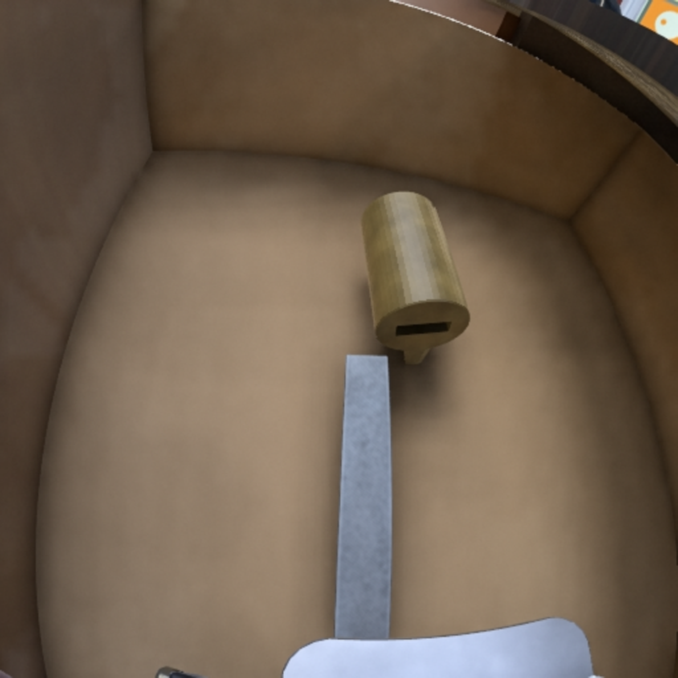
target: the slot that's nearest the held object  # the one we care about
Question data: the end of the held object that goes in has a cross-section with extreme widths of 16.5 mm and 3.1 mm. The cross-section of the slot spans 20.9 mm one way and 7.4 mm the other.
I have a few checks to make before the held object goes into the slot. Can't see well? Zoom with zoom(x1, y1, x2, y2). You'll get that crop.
zoom(190, 250, 450, 510)
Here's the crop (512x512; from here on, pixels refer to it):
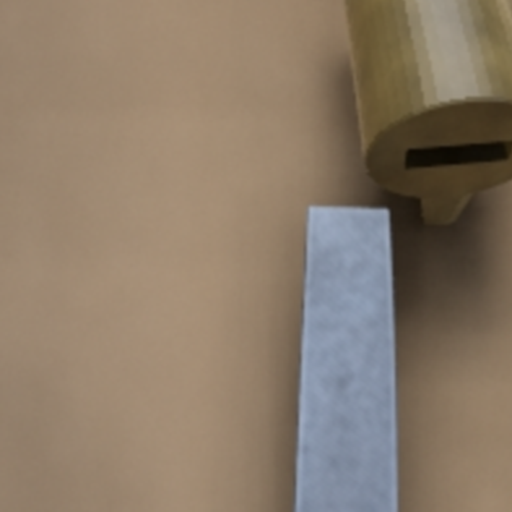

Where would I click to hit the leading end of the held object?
(348, 209)

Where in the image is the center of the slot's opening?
(459, 154)

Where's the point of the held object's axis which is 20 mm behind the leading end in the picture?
(348, 312)

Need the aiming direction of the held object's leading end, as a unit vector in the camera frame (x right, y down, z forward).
[0.03, -0.88, 0.48]

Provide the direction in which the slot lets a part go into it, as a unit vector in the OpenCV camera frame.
[-0.06, -0.87, 0.48]

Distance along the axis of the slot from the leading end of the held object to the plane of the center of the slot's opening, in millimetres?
7.3 mm

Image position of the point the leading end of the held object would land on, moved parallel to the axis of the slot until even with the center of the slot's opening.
(344, 175)

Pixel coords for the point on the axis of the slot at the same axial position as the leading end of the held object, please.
(466, 189)

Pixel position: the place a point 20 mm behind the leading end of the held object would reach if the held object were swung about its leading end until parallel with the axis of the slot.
(358, 312)

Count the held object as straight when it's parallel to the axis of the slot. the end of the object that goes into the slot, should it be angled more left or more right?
left

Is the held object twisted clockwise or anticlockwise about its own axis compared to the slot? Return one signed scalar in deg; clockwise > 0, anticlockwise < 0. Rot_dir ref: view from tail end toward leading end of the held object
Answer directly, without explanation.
5

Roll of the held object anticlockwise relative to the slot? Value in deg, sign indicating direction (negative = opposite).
-5
